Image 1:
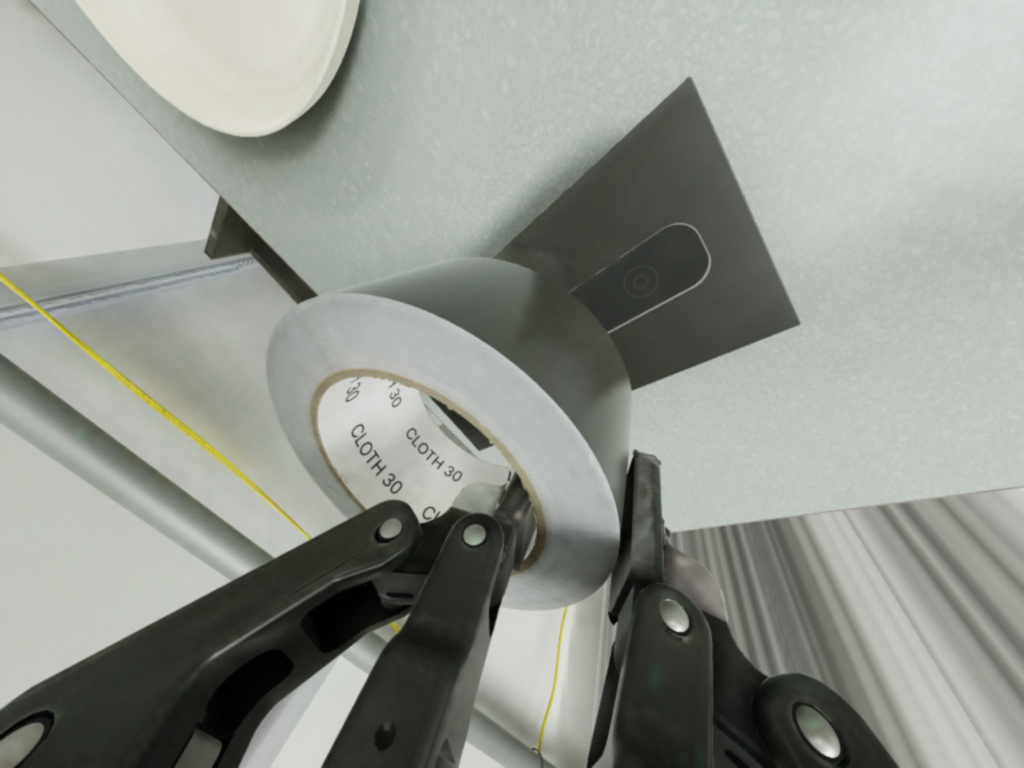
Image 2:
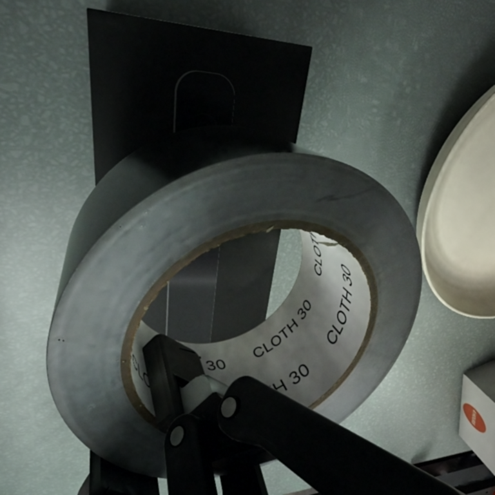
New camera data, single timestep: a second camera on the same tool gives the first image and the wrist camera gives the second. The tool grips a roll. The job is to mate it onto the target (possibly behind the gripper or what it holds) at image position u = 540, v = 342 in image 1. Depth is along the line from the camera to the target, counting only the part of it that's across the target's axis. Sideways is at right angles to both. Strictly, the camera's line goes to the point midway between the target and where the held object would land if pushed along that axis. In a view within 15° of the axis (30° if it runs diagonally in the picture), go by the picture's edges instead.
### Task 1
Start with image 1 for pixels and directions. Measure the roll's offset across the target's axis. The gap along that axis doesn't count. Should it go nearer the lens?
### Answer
Yes

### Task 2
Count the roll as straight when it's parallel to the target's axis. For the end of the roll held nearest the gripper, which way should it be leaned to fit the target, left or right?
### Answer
right

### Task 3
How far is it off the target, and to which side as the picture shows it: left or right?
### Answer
6 mm to the left

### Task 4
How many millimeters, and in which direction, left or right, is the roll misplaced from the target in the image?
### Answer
6 mm, left

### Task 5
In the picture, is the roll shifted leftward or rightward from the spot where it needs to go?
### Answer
It's shifted leftward.
